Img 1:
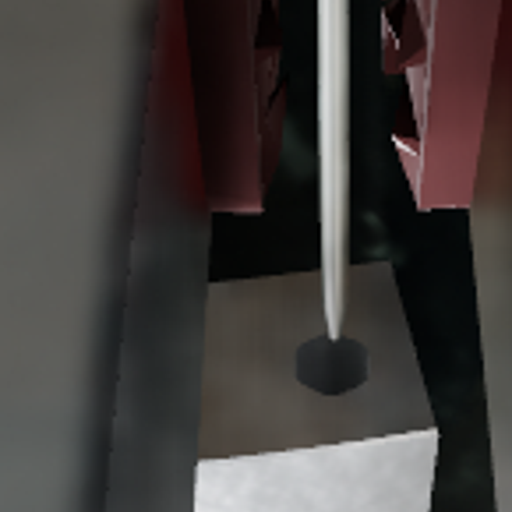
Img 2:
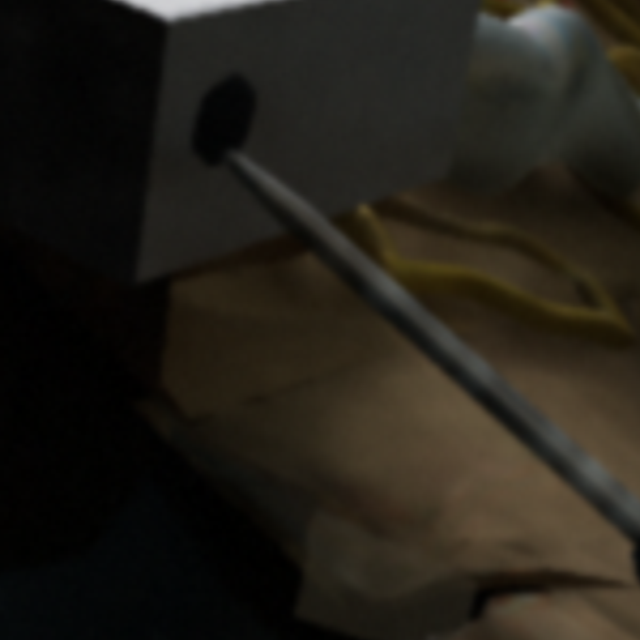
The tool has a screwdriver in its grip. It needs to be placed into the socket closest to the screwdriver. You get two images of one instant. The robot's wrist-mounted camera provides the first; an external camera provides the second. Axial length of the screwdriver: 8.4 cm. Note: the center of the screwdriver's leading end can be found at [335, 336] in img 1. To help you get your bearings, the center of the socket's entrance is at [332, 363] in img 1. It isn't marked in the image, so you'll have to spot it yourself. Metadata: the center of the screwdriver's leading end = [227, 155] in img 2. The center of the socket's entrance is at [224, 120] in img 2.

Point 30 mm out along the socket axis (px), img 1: [332, 54]
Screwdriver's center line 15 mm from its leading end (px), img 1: [333, 157]
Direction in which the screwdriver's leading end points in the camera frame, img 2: [-0.66, -0.61, 0.43]
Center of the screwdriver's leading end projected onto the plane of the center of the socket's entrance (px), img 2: [214, 149]
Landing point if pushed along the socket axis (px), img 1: [335, 344]

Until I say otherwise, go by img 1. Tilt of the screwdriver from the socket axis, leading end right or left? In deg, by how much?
1° right

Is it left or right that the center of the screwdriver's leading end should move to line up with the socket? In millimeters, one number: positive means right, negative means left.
-0.2

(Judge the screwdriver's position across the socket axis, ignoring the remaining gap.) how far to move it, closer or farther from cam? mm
closer, 1.7 mm

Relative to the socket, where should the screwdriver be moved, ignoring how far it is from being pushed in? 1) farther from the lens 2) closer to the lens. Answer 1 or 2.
2

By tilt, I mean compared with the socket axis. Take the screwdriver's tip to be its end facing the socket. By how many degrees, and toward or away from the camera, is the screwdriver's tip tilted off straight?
17 degrees, toward the camera.

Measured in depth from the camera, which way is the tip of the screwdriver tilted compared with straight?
Toward the camera
